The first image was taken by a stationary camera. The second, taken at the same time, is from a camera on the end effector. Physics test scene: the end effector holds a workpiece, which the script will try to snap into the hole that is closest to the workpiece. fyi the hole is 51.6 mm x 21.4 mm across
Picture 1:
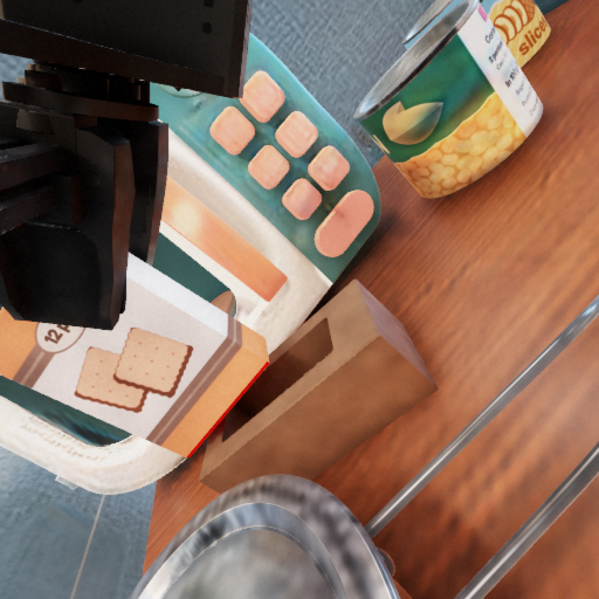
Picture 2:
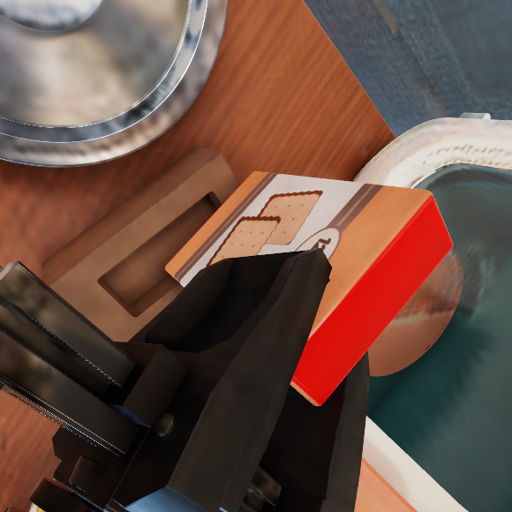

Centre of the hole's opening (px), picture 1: (274, 379)
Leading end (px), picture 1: (229, 398)
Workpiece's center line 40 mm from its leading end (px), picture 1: (126, 343)
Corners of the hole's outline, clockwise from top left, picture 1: (229, 401), (326, 316), (333, 350), (221, 444)
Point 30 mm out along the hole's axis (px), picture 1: (205, 326)
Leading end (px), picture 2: (223, 233)
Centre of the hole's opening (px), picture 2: (172, 256)
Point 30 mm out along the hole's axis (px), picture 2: (200, 290)
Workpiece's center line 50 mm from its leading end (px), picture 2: (307, 271)
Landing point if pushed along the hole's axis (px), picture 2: (219, 230)
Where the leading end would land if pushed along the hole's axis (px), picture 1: (238, 404)

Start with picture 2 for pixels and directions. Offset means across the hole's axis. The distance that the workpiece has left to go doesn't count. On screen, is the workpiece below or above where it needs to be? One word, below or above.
above

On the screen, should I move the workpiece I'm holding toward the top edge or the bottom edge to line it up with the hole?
bottom

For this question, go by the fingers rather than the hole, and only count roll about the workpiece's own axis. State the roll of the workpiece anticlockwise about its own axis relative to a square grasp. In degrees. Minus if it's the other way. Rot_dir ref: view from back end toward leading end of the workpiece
6

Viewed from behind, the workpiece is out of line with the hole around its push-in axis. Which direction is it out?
Counterclockwise

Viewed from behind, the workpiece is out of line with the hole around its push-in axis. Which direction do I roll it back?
Clockwise

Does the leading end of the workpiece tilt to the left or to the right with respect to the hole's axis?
Left

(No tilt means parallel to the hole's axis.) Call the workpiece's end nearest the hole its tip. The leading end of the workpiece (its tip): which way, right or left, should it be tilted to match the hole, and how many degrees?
Right, 3°

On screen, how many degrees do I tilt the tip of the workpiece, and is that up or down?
6°, up

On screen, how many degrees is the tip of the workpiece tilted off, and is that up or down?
6°, down
